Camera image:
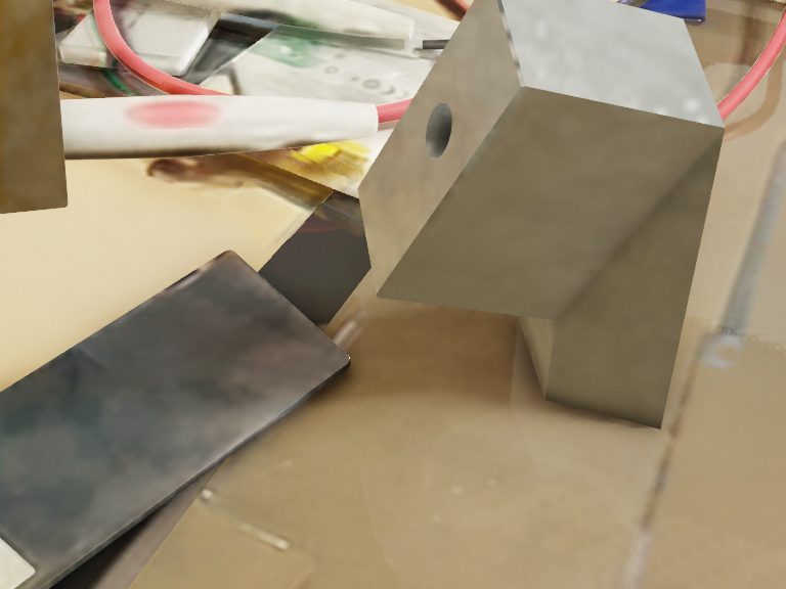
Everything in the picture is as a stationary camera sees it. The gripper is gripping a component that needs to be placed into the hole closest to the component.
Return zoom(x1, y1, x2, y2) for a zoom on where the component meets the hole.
zoom(210, 0, 500, 290)
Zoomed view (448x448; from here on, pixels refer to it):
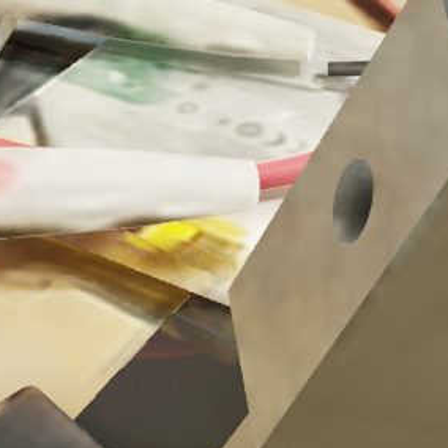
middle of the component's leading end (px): (251, 184)
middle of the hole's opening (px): (352, 201)
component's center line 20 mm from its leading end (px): (90, 190)
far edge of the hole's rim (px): (334, 197)
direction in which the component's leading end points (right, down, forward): [0.95, -0.07, 0.31]
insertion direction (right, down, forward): [0.90, 0.12, 0.42]
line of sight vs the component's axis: 72°
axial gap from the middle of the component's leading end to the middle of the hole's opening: 13.8 mm
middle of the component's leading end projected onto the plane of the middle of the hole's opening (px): (353, 203)
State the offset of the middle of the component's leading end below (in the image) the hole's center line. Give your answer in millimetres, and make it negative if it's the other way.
+0.3
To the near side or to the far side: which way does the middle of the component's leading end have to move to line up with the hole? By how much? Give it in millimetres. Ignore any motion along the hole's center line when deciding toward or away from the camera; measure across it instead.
far side, 0.3 mm
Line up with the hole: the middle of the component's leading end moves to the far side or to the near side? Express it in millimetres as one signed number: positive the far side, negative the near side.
+0.3
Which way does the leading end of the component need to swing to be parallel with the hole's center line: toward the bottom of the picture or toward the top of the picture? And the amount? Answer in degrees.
down, 12°
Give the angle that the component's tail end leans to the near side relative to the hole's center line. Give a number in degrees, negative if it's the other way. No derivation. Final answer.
-5
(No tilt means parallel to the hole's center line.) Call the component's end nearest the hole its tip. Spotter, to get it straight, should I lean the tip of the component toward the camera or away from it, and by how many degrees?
Away from the camera, 5°
